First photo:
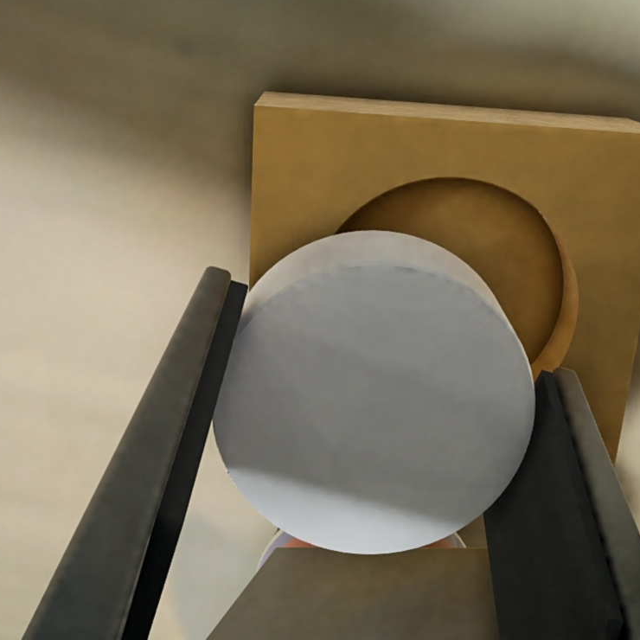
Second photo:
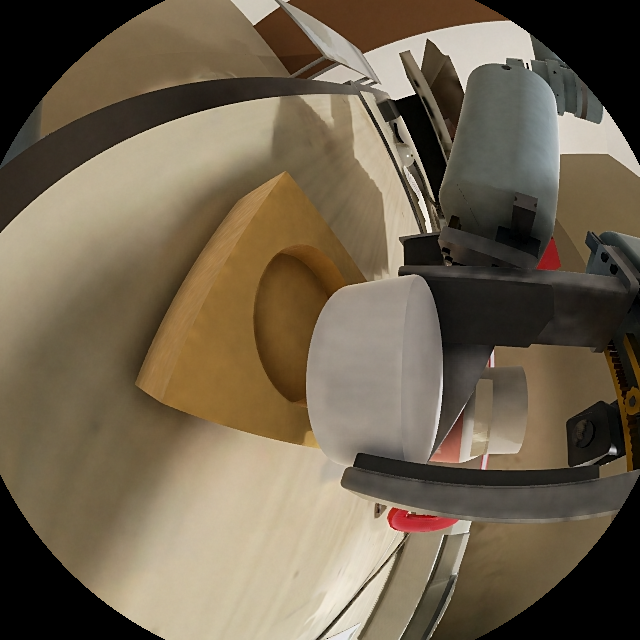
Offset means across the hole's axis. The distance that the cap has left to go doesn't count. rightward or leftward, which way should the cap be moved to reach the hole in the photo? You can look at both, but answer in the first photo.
rightward

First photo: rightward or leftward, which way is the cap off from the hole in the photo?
leftward

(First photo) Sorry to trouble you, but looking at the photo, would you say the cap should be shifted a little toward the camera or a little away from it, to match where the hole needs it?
toward

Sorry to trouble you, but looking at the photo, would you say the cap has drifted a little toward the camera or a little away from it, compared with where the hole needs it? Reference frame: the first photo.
away
